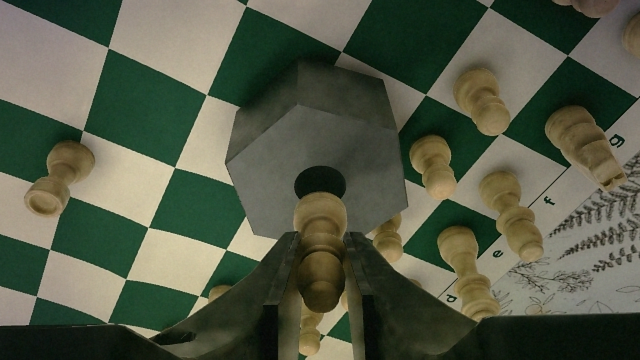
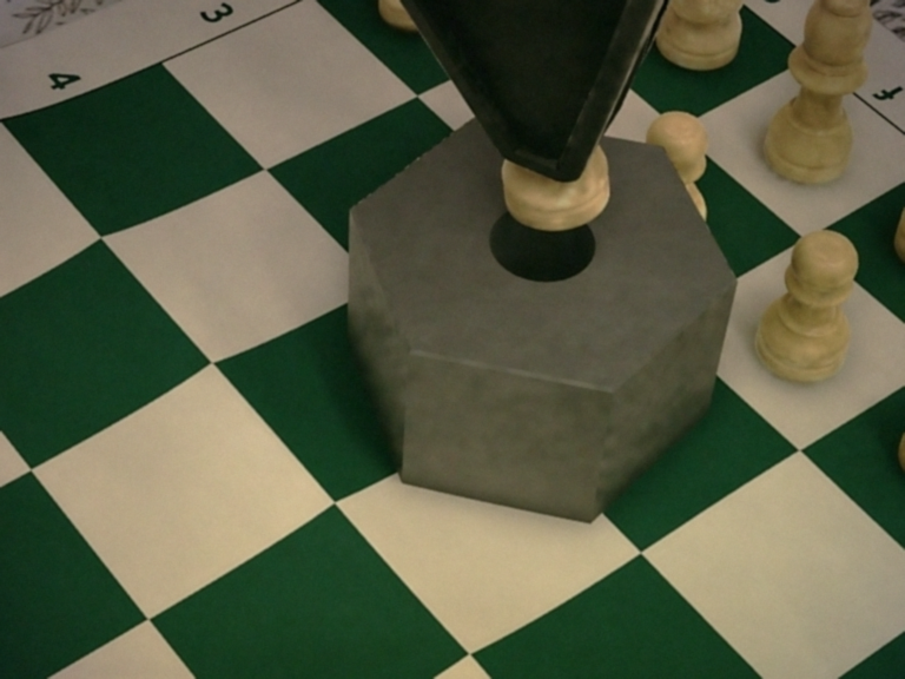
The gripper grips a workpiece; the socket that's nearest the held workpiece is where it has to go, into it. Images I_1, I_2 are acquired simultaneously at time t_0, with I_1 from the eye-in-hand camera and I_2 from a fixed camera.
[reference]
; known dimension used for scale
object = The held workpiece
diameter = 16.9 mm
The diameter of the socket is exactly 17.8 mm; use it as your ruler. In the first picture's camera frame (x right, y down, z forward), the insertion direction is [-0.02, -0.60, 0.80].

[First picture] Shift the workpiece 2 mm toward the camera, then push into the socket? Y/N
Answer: No. Tilt the workpiece's tail end 10 deg away from the camera, pivoting on its leading end. Then make that move, and push it straight in.
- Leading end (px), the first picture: (320, 213)
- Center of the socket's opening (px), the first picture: (320, 186)
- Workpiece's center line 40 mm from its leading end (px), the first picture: (321, 295)
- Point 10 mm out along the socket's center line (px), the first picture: (320, 205)
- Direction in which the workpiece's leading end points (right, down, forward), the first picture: [-0.01, -0.46, 0.89]
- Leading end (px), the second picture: (557, 196)
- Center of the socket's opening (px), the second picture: (542, 242)
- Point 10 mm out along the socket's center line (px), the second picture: (547, 200)
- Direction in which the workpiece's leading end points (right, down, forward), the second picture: [0.11, 0.68, 0.72]
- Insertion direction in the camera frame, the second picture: [-0.05, 0.65, 0.76]
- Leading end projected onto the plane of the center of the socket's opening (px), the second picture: (550, 247)
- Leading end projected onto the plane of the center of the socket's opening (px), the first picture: (319, 190)

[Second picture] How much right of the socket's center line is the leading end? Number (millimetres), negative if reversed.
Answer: 1

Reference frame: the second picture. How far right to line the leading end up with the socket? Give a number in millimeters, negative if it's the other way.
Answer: -1
